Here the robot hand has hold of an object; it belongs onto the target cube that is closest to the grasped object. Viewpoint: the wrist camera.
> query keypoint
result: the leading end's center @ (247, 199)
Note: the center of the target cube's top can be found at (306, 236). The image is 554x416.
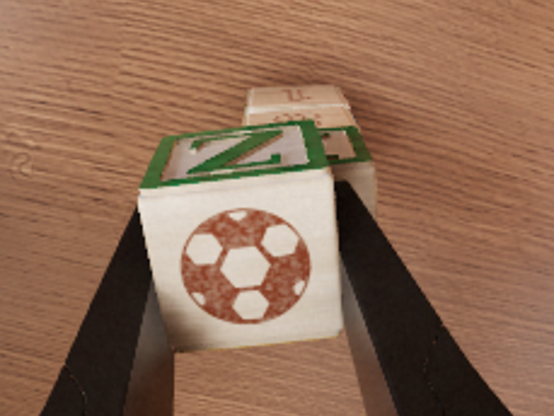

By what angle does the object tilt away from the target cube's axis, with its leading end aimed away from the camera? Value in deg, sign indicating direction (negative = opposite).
-1
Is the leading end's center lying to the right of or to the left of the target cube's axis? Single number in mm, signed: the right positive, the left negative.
-11.3
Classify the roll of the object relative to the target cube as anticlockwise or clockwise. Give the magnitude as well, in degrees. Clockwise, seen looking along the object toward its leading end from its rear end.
Anticlockwise, 1 degree
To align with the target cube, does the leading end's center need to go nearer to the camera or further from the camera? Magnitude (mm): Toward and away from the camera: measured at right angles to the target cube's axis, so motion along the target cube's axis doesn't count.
Further, 9.3 mm
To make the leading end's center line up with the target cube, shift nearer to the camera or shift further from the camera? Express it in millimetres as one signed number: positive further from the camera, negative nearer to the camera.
9.3
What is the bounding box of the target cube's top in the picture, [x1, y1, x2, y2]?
[225, 160, 380, 307]
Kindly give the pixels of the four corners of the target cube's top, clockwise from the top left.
(225, 173), (377, 160), (380, 294), (241, 307)
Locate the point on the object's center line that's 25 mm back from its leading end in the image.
(245, 255)
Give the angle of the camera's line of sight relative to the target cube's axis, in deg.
24 degrees
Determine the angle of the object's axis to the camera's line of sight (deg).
21 degrees
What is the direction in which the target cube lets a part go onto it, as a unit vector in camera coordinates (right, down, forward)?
[-0.02, -0.39, 0.92]
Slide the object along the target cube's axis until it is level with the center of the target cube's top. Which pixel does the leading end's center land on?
(247, 197)
